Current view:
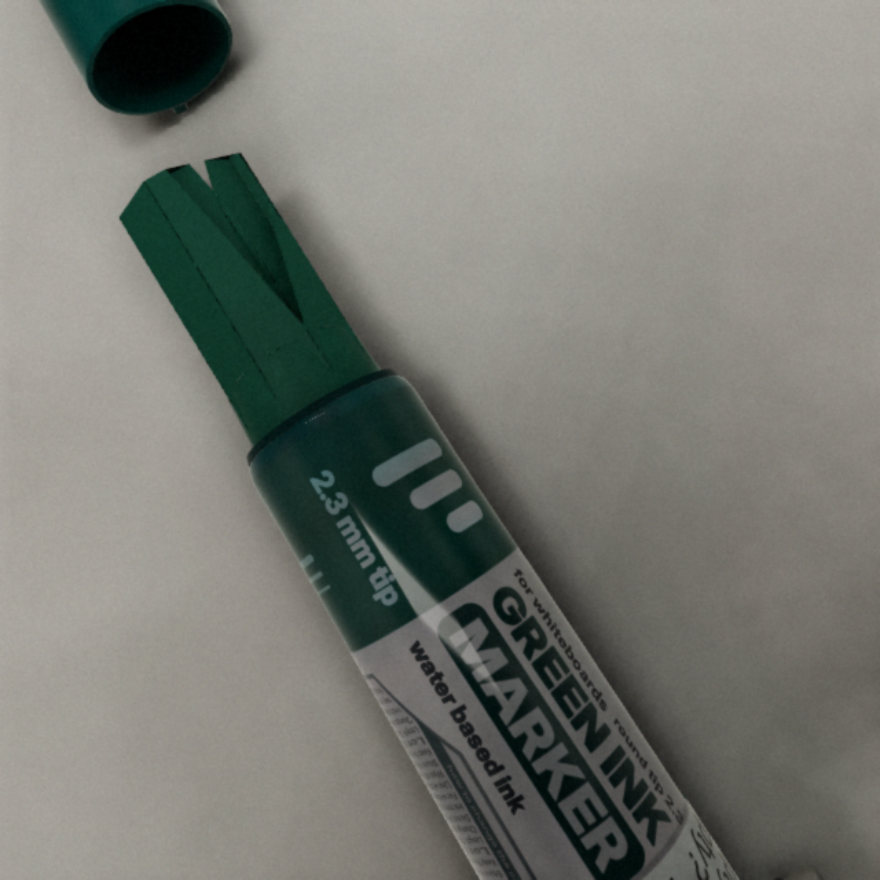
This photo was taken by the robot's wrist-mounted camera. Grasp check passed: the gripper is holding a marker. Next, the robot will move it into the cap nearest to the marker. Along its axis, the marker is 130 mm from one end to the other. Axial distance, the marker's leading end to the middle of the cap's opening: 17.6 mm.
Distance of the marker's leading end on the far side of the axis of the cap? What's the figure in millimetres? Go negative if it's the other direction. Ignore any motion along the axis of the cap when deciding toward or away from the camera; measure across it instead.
-2.9

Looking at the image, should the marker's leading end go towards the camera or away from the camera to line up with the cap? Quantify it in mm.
Away, 2.9 mm

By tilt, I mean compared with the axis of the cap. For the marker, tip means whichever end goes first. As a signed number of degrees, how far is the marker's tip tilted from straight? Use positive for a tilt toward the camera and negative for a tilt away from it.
+3°

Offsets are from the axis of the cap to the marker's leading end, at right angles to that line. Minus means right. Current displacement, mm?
5.2 mm
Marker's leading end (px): [186, 195]
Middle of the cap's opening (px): [161, 61]
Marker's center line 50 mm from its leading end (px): [428, 588]
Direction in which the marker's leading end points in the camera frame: [-0.53, -0.84, 0.08]
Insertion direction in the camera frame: [-0.51, -0.85, 0.14]
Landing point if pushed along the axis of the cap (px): [112, 68]
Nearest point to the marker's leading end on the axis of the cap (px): [234, 184]
